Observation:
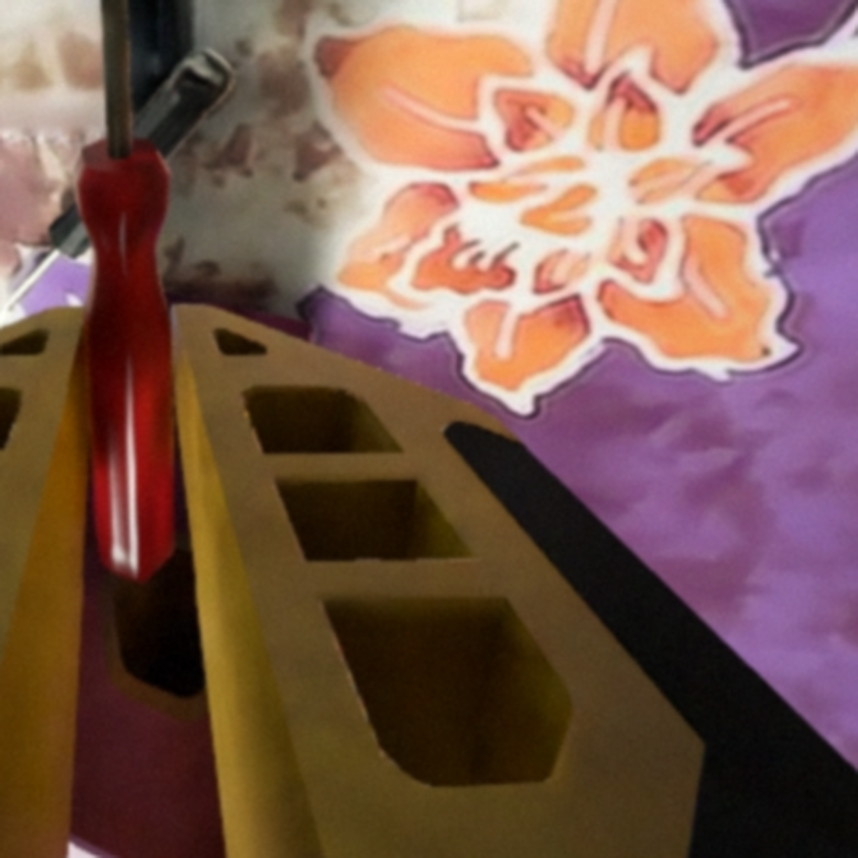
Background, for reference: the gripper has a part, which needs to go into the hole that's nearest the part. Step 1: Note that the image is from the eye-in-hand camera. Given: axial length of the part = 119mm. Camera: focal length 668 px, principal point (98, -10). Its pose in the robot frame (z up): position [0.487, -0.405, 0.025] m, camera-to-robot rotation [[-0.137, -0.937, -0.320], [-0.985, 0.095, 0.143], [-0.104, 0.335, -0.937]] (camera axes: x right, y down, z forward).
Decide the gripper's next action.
Tilt the part's rear end 5.6 degrees toward the camera, pivoting on its leading end. Move the part 4.4 mm right and 3.1 mm toward the camera. Then slide it straight in.
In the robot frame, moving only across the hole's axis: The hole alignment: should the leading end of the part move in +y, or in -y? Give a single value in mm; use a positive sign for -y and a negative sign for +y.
+4.7
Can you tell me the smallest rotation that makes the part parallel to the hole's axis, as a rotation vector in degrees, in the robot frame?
[0, -6, 1]
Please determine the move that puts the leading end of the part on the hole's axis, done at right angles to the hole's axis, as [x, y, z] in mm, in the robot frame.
[-0.3, -4.7, 2.7]
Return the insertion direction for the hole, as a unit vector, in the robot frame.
[-1.00, 0.07, 0.00]
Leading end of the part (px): (135, 552)
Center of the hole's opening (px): (172, 613)
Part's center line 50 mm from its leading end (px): (121, 217)
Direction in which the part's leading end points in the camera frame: [0.04, 0.97, 0.24]
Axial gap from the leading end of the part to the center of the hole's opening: 7.0 mm
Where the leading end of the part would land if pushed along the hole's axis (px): (138, 587)
